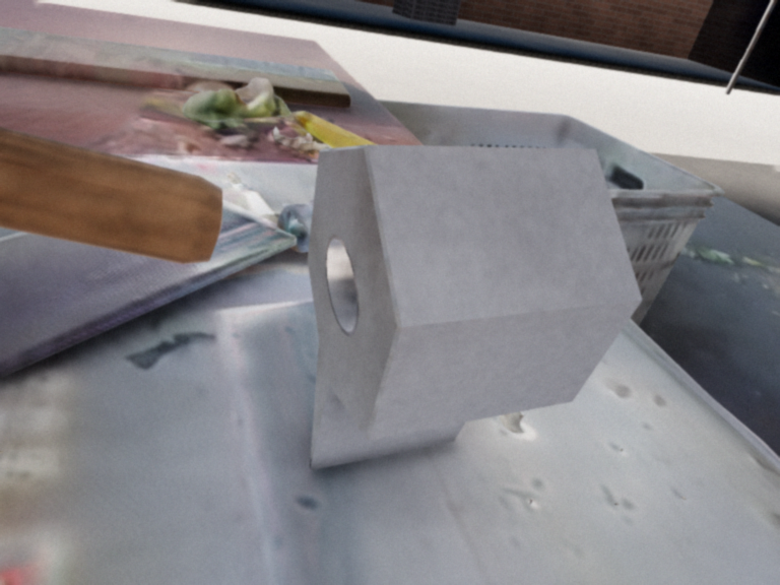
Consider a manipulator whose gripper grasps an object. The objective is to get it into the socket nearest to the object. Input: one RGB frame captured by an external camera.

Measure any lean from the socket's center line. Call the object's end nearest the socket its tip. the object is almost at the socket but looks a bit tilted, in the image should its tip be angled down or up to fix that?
its tip should be angled up.
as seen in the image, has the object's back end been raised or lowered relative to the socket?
it's been raised.
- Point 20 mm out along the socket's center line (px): x=245, y=292
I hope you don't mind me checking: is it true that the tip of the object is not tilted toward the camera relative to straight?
Yes
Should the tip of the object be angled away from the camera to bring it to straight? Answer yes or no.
no
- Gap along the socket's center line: 23.7 mm
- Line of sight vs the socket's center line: 74°
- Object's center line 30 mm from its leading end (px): x=43, y=185
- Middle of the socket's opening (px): x=340, y=284
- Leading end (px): x=220, y=225
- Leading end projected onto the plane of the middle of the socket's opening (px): x=336, y=221
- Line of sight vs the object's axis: 84°
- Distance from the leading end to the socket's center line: 13.5 mm
